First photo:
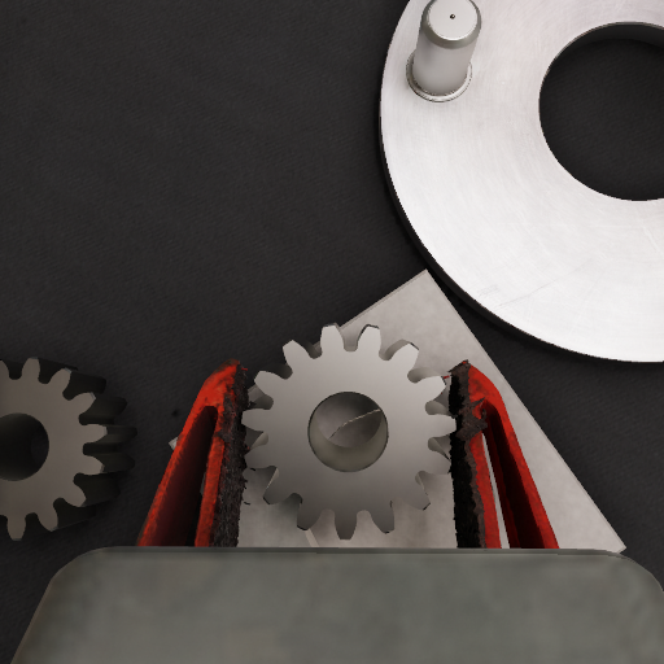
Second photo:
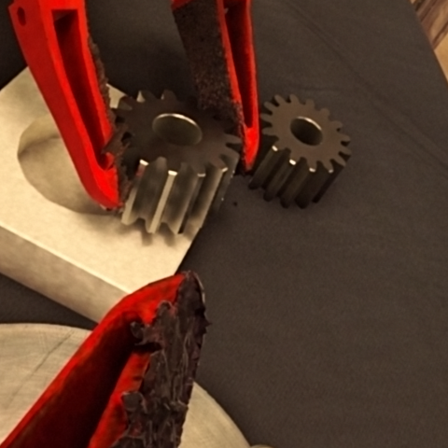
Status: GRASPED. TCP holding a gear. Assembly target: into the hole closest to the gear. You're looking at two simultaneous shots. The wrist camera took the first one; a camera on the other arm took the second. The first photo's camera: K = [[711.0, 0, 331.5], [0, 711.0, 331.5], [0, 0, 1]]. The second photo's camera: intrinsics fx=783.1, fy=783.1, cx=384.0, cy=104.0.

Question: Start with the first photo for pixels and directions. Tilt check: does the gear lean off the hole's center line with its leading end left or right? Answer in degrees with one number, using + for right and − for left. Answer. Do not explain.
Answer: +1
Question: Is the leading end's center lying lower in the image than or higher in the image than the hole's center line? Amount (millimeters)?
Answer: higher, 20.8 mm
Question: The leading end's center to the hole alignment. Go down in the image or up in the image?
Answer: down
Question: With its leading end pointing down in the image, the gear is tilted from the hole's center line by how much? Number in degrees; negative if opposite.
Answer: -10
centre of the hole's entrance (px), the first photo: (398, 504)
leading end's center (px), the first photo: (348, 414)
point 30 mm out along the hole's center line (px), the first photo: (409, 519)
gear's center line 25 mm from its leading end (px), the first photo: (348, 431)
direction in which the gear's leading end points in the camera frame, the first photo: [0.03, -0.02, 1.00]
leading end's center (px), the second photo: (156, 188)
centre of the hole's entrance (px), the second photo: (90, 160)
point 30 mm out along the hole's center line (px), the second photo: (118, 98)
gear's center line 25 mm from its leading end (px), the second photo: (177, 130)
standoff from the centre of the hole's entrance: 5.7 mm
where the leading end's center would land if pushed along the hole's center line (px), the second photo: (151, 199)
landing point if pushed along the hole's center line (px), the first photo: (348, 415)
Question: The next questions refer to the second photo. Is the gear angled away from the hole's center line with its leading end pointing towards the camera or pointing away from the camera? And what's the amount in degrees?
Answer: towards, 7°
